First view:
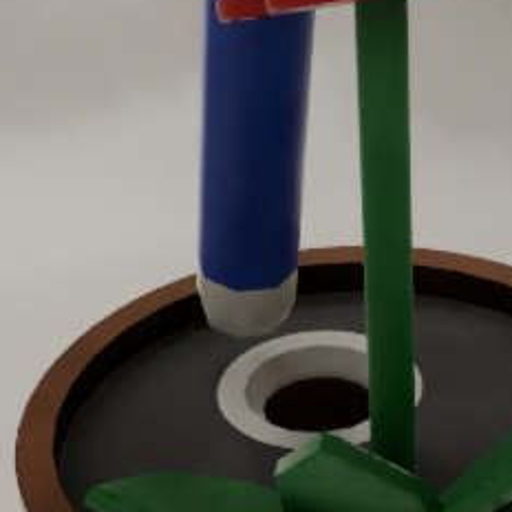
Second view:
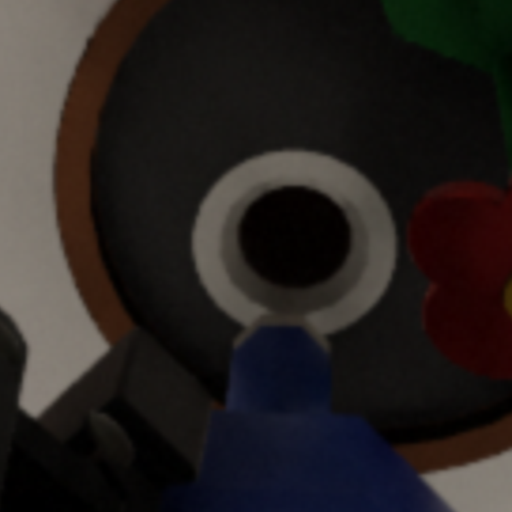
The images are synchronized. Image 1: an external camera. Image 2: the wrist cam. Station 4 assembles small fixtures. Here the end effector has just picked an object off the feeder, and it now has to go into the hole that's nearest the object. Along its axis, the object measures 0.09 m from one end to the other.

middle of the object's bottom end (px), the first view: (244, 313)
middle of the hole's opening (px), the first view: (319, 387)
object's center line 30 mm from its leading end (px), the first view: (255, 70)
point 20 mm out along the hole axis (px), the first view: (309, 226)
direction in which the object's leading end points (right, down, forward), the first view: [-0.01, 0.72, 0.69]
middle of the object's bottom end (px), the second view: (281, 351)
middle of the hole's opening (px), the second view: (293, 246)
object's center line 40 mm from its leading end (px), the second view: (274, 487)
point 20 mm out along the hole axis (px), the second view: (287, 324)
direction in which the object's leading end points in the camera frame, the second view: [0.13, -0.23, 0.97]
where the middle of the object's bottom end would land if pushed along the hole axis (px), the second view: (283, 326)
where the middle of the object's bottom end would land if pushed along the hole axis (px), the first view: (248, 360)
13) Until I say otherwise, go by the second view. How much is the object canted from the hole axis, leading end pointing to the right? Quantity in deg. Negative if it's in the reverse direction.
-0.7
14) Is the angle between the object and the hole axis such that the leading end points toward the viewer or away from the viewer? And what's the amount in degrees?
away, 8.2°
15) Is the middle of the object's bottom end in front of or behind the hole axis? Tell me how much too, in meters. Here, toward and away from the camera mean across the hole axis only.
behind, 0.010 m
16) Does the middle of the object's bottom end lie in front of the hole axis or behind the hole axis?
behind
